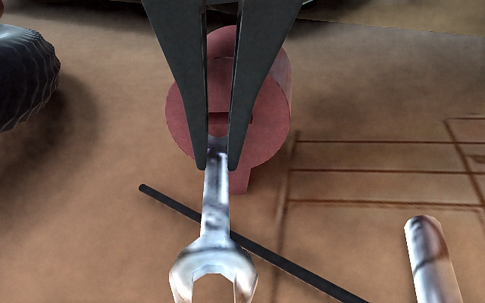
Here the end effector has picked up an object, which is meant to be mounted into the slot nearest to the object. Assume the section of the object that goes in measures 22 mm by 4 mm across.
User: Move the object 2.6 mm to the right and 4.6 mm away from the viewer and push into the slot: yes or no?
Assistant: No. That move goes the wrong way. Swing the object's tail end 7 degrees to the left and 6 degrees away from the viewer, pivoting on its leading end. Twist it 8 degrees anticlockwise, as seen from its tail end. Move the object 2.6 mm to the right and 4.6 mm toward the viewer. Then slide it straight in.

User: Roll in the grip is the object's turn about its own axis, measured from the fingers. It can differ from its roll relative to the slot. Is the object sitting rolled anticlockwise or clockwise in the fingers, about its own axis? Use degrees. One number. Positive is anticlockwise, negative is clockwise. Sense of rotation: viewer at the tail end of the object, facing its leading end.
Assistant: -1
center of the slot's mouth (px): (226, 118)
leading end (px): (218, 126)
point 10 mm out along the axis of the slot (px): (223, 128)
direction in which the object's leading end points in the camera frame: [-0.04, -0.46, 0.89]
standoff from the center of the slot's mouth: 2.1 mm
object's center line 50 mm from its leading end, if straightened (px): (197, 187)
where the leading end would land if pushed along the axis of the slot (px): (218, 124)
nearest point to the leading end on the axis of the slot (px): (226, 120)
